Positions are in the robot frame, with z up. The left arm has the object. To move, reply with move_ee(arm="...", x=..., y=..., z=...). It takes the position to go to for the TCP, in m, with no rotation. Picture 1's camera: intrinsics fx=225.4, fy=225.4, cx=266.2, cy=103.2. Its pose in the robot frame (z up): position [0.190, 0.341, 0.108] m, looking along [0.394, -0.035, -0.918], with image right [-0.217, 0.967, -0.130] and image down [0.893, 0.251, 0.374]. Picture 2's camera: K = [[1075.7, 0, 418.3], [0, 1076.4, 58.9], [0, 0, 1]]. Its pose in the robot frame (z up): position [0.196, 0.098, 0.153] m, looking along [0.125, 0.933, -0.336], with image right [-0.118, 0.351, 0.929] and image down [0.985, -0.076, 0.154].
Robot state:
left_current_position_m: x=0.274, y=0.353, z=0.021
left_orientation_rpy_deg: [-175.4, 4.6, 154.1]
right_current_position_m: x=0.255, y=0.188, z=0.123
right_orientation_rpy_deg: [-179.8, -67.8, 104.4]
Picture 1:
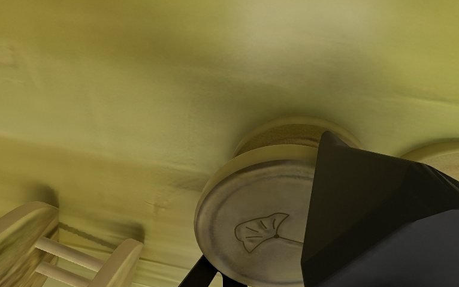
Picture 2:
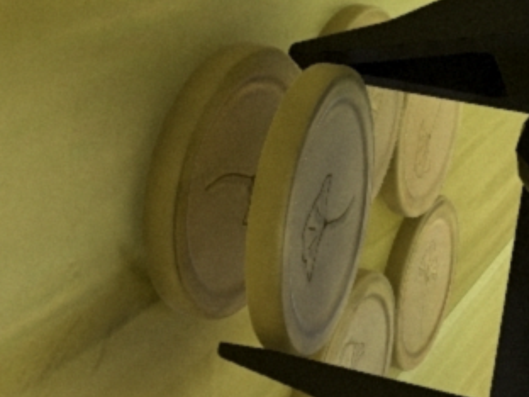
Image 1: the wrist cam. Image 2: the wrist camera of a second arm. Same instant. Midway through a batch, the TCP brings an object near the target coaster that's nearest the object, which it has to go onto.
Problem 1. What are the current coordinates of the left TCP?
x=0.274, y=0.353, z=0.021
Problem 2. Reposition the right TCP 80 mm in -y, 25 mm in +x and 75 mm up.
move_ee(arm="right", x=0.280, y=0.108, z=0.198)
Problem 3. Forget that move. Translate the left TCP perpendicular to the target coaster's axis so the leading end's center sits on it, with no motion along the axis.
move_ee(arm="left", x=0.272, y=0.359, z=0.021)
